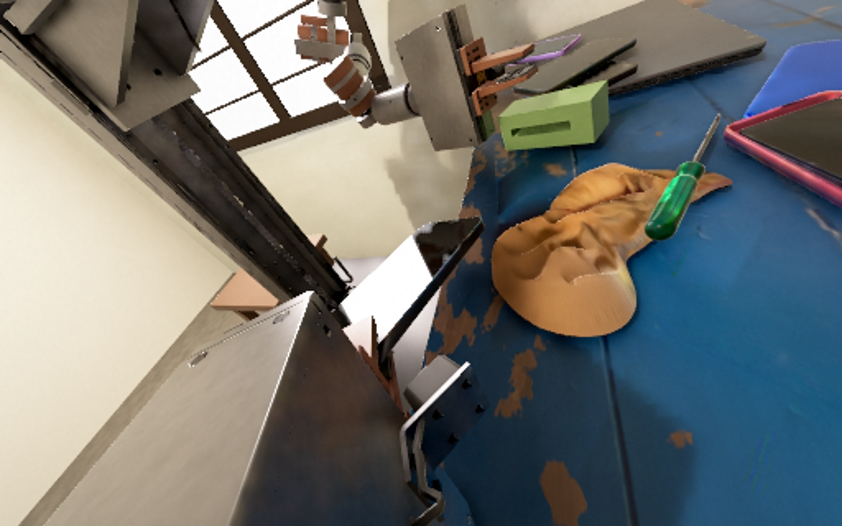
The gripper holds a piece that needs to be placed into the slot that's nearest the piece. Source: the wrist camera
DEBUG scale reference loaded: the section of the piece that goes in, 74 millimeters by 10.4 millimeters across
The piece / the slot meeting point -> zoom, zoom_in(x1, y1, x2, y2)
zoom_in(320, 70, 650, 400)
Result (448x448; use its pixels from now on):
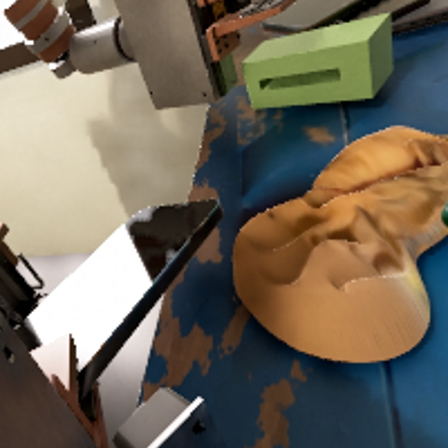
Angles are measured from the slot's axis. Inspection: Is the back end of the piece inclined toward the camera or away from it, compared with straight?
The back end is inclined 15° toward the camera.
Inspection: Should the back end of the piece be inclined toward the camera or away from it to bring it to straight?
The back end should be inclined 15° away from the camera.
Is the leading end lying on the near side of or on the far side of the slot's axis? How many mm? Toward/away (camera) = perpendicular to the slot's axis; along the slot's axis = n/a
far side, 0.1 mm
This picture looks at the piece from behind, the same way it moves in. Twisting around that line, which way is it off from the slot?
Counterclockwise.
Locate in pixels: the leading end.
(181, 209)
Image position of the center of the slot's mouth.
(296, 80)
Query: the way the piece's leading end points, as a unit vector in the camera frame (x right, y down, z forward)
[0.54, -0.59, 0.61]
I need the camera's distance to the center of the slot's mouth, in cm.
41.4 cm
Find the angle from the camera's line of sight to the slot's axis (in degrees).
36°
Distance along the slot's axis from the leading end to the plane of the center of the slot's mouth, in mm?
Can't tell exactly at this size: roughly 147 to 190 mm. A closer look would help.
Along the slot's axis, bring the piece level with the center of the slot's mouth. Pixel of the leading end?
(297, 80)
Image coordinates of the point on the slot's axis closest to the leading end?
(181, 208)
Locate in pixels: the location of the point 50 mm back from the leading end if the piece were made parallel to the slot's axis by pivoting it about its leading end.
(138, 256)
